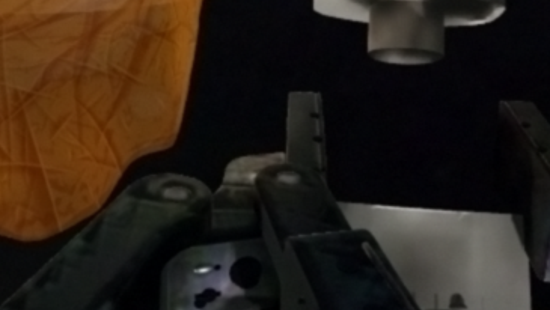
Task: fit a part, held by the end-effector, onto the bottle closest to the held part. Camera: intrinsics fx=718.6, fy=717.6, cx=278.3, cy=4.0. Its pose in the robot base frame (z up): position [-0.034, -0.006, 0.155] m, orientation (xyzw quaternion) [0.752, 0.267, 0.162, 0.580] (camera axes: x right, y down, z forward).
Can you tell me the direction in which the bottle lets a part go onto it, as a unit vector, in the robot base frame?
[0.00, 0.00, -1.00]
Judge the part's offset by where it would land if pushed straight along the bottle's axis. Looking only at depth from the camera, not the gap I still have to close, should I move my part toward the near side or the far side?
Toward the far side.
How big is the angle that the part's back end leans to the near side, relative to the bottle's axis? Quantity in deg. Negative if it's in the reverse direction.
-0.4
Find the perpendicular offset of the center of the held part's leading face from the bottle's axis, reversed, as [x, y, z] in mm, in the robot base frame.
[5.3, -8.1, 0.0]
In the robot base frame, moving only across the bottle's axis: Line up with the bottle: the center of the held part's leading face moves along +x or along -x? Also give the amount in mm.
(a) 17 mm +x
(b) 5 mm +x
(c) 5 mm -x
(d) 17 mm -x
b
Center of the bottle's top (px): (405, 56)
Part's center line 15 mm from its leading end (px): (411, 281)
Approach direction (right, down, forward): [0.06, -0.96, 0.27]
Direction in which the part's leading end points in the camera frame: [0.07, -0.96, 0.27]
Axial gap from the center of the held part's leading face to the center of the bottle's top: 35 mm
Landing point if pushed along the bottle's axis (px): (415, 47)
